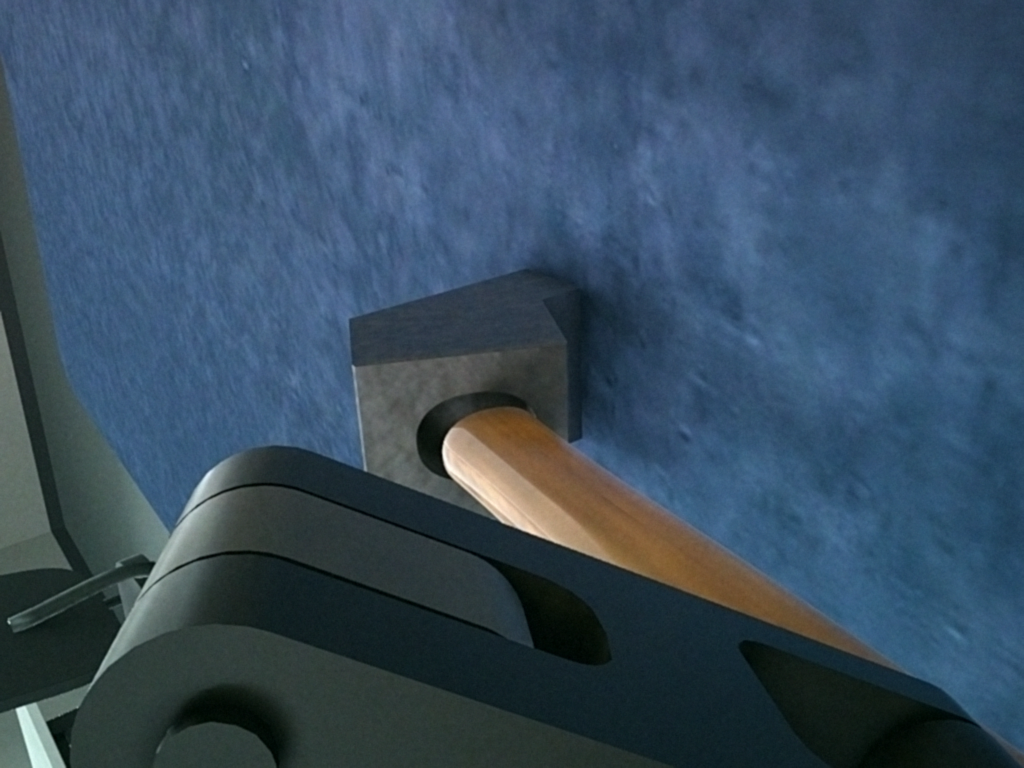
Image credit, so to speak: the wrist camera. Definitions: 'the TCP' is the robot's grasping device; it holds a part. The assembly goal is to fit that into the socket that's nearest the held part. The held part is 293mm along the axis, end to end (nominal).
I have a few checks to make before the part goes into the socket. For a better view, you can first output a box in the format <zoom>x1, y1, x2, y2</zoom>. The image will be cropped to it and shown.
<zoom>220, 230, 730, 740</zoom>
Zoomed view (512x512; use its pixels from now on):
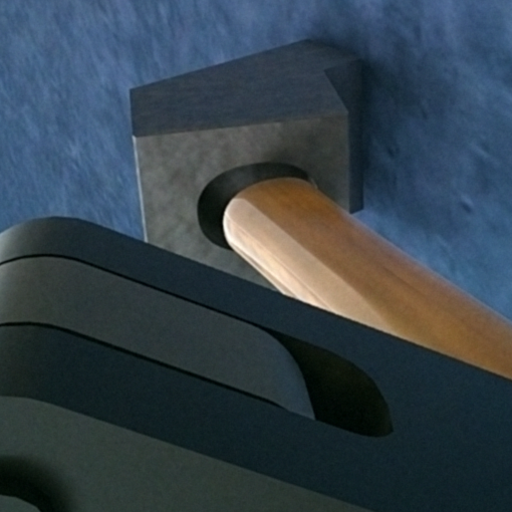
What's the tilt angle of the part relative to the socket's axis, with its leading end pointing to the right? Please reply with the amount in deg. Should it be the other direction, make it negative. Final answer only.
-12.8
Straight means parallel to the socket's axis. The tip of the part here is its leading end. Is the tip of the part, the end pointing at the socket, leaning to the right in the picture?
No
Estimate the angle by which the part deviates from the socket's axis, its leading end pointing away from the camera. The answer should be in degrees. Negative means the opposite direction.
7.2
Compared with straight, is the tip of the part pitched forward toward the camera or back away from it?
The tip is pitched back away from the camera.
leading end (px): (271, 215)
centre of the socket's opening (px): (258, 207)
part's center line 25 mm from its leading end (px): (306, 244)
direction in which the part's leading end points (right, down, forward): [-0.34, -0.22, 0.91]
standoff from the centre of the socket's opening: 5.3 mm
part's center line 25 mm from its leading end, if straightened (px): (287, 264)
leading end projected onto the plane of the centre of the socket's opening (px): (268, 206)
